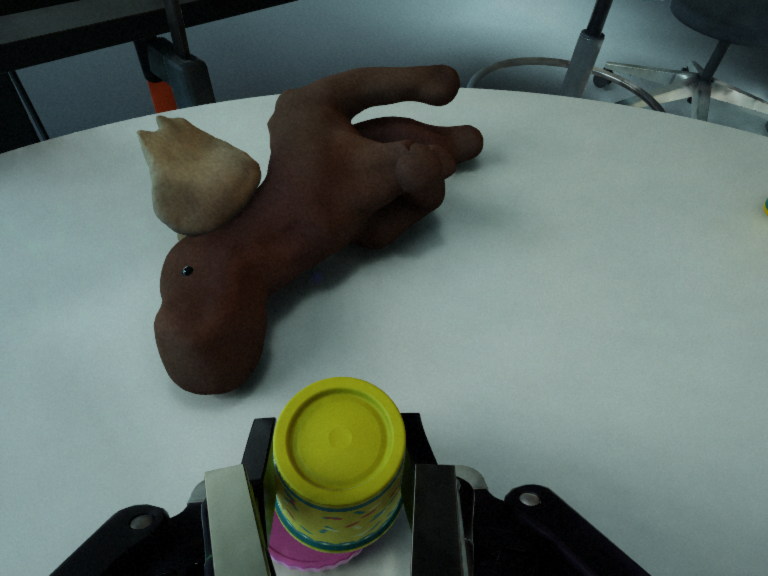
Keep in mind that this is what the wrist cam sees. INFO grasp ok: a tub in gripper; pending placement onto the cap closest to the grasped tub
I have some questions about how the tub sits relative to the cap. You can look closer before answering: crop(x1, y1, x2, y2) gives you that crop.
crop(210, 296, 490, 576)
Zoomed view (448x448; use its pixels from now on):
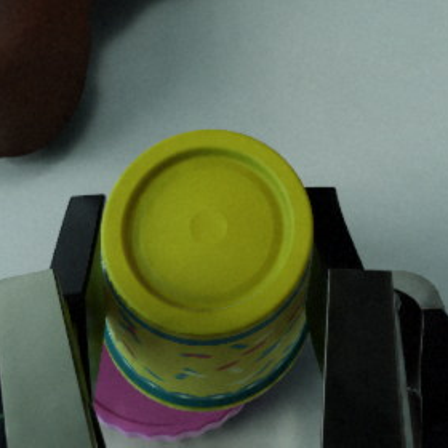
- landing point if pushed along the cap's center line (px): x=207, y=323

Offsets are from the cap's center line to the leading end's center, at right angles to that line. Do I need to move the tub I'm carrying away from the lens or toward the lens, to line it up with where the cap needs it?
I need to move it away from the lens.
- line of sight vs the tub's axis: 14.6°
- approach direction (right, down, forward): [-0.07, 0.66, 0.75]
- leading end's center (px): x=207, y=295
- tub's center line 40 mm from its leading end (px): x=208, y=237

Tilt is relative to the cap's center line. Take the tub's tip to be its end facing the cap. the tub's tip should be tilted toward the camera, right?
yes

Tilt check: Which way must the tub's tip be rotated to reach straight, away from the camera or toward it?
The tip must be rotated 6.6° toward the camera.
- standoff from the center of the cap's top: 16.7 mm
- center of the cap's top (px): x=169, y=314
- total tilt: 6.6°
